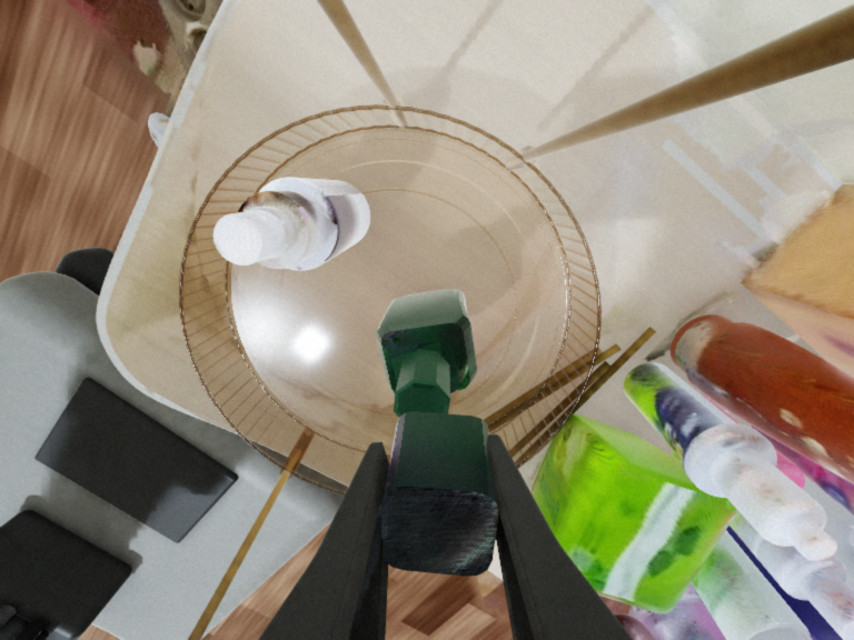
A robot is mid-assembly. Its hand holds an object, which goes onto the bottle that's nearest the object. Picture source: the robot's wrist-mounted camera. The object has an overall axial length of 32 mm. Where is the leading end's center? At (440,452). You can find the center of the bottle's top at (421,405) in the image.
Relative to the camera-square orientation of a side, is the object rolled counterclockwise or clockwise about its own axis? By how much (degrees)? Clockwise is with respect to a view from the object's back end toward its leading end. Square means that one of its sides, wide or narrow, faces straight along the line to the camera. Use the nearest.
clockwise, 3 deg

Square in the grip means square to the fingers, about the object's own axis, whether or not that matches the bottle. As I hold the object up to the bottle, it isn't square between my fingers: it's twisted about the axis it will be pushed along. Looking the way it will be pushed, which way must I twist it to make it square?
Counterclockwise

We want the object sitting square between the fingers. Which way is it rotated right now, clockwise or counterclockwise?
Right now it's rotated clockwise, by 9°.

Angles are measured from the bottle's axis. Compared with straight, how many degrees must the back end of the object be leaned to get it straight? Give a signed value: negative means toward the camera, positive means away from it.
+4°

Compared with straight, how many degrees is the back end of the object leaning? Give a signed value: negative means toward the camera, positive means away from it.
-4°

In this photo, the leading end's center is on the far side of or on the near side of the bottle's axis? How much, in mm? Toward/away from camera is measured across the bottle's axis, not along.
near side, 1 mm

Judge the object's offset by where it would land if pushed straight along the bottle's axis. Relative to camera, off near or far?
Near
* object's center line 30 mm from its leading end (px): (438,526)
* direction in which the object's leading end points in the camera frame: [0.05, -0.27, 0.96]
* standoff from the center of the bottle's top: 28 mm
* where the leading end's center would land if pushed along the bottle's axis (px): (441,404)
